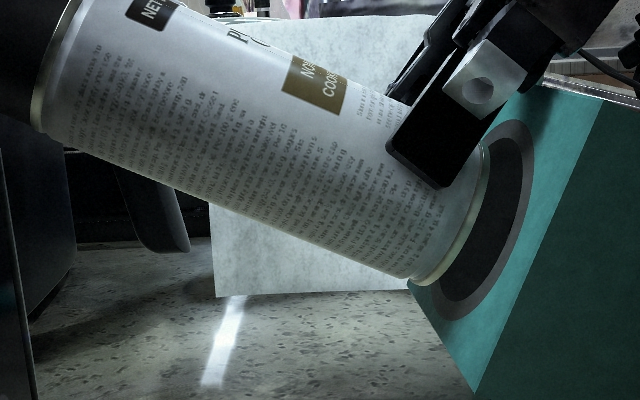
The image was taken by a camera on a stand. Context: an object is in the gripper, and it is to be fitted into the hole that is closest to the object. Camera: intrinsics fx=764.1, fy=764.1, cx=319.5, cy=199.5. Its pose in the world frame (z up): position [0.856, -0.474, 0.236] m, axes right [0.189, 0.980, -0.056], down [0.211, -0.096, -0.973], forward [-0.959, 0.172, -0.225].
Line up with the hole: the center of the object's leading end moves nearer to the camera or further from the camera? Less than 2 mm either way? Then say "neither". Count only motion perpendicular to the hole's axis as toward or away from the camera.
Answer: Nearer

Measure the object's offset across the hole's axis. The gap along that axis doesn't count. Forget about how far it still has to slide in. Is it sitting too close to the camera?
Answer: No

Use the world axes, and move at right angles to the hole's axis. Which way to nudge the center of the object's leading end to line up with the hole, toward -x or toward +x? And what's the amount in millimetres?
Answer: +x, 8 mm

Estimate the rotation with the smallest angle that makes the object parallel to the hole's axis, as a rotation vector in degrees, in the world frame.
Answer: [3, 0, 1]

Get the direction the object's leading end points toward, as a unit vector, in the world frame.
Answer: [0.10, 0.88, -0.45]

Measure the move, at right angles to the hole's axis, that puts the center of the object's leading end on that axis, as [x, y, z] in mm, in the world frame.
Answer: [8.5, 0.2, 2.1]

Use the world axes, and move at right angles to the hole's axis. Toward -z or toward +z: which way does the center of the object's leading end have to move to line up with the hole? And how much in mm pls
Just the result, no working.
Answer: +z, 2 mm

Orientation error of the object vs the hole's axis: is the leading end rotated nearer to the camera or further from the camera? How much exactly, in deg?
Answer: Nearer, 1 degree

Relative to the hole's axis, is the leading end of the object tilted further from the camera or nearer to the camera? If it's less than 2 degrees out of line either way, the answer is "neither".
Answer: neither

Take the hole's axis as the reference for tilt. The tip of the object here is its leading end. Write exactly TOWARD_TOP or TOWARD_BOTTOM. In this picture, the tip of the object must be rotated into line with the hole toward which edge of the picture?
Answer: TOWARD_TOP

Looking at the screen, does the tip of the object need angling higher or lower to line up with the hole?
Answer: Higher

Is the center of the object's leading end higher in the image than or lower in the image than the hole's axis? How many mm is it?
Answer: Lower, 1 mm
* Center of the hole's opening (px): (477, 218)
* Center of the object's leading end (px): (449, 213)
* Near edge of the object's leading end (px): (475, 222)
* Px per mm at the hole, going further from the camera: 1.2
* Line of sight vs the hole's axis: 69 degrees
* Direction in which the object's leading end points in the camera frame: [0.91, 0.38, 0.16]
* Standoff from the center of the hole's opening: 6 mm
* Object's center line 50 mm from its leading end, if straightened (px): (305, 162)
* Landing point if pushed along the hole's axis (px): (466, 219)
